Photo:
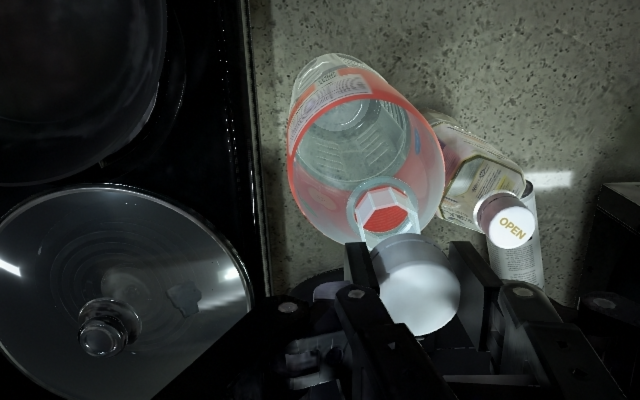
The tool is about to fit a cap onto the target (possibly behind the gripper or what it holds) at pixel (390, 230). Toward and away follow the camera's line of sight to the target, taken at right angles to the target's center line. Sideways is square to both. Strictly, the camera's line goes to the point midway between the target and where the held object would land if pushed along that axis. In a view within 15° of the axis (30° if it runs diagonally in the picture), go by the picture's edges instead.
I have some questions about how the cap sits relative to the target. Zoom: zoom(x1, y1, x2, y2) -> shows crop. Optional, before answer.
zoom(330, 210, 480, 360)
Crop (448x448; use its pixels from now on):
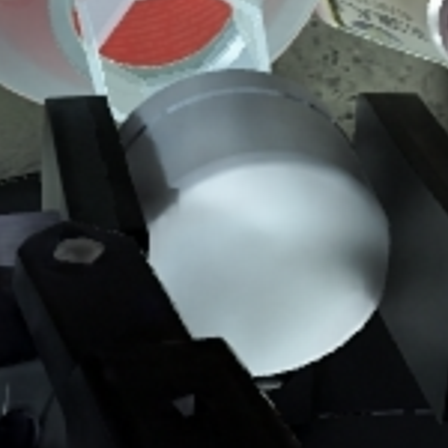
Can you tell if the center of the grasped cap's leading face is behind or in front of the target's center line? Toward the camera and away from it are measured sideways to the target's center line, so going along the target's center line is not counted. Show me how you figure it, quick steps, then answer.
Leading end at (224, 177), target at (179, 62)
Gap along the axis ≈ 21.4 mm
Pushed straight on, it lands at (193, 97)
Its miss has a component of 37.1 px away from the viewer
Scale that way ≈ 6.38 px/mm
Offset = 37.1 / 6.38 = 5.8 mm
Answer: Behind
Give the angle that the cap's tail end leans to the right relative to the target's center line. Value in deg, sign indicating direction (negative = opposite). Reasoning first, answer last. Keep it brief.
Leading end at (224, 177)
20 mm back along its center line: (261, 273)
If it were straight, that would be at (261, 271)
The difference has a component of 0.9 px to the left
At about 9.07 px/mm, that's 0.9 / 9.07 = 0.1 mm
Its tail end leans asin(0.1 / 20) = 0° that way
Answer: 0
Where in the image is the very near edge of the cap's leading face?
(184, 75)
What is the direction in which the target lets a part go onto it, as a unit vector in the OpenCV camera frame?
[-0.04, -0.38, 0.92]
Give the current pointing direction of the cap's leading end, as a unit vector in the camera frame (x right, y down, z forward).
[-0.04, -0.40, 0.92]
